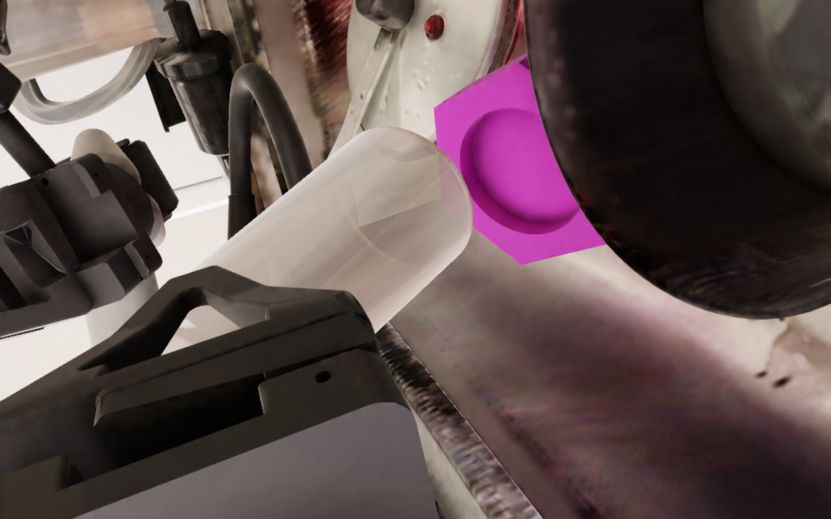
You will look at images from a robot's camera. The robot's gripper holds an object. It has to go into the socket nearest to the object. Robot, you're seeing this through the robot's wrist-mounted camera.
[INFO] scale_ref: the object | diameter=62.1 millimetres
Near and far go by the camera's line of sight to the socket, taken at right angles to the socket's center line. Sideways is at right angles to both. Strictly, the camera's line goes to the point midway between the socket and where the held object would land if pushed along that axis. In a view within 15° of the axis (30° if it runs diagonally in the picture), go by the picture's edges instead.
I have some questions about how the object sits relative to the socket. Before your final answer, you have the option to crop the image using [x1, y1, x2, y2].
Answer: [230, 0, 660, 430]
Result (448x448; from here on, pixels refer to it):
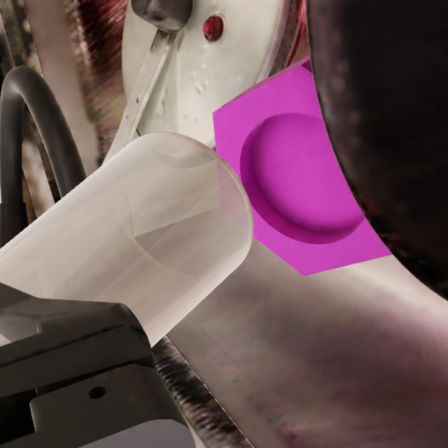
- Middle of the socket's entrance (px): [301, 181]
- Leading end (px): [180, 208]
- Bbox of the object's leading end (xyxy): [113, 131, 254, 278]
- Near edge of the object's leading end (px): [228, 162]
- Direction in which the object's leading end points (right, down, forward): [0.48, -0.51, 0.71]
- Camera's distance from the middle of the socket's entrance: 31.9 cm
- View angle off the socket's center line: 37.6 degrees
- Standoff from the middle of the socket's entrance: 77.6 mm
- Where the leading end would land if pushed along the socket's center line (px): [277, 131]
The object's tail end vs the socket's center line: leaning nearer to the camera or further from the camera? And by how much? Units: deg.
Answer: 5.1 degrees nearer
